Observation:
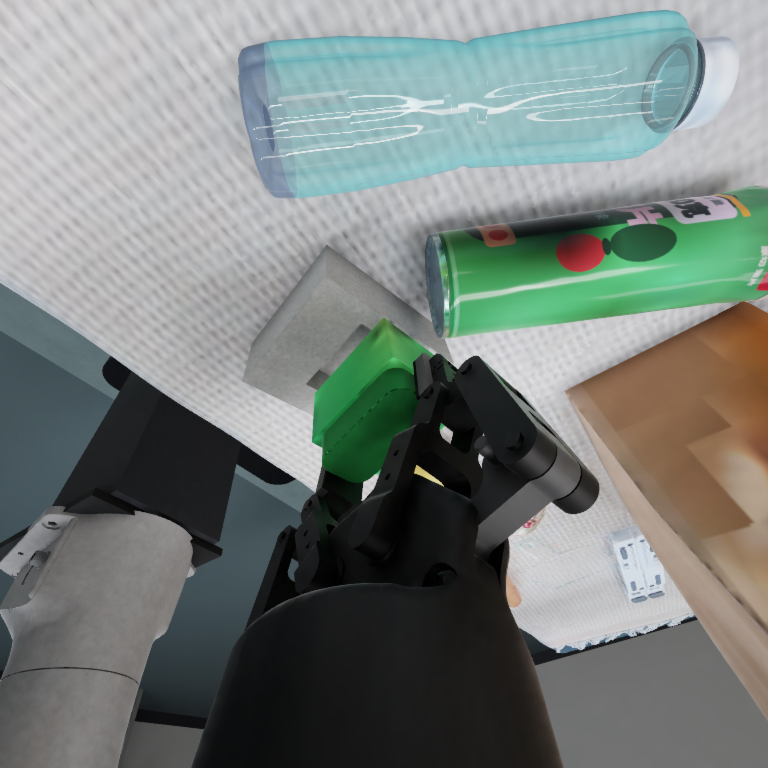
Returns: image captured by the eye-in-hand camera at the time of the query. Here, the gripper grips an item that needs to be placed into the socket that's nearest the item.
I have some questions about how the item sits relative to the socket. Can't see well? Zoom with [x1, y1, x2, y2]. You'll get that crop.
[240, 110, 600, 470]
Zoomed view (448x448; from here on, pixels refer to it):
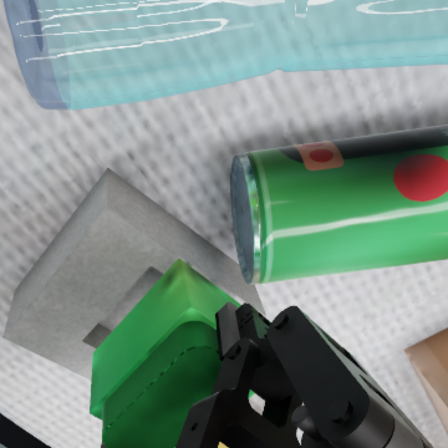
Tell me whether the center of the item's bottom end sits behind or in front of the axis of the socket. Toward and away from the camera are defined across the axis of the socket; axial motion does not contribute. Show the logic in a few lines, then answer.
Leading end at (185, 343), socket at (159, 331)
Gap along the axis ≈ 45.1 mm
Pushed straight in, it lands at (176, 287)
Its miss has a component of 41.2 px toward the viewer
Scale that way ≈ 1.44 px/mm
Offset = 41.2 / 1.44 = 28.6 mm
So: in front
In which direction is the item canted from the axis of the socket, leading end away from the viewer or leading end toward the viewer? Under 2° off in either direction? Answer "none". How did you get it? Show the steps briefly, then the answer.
If it were straight, the item would be seen about 42° from end-on
It's seen about 36° from end-on
Its tail end leans 42 - 36 = 6° toward the viewer, so its leading end points away from the viewer
So: away
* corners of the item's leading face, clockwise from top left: (178, 257), (277, 332), (190, 411), (91, 354)
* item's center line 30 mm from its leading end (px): (193, 383)
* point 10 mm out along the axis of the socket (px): (160, 343)
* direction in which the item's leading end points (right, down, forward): [-0.11, -0.57, 0.82]
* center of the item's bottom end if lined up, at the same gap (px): (165, 388)
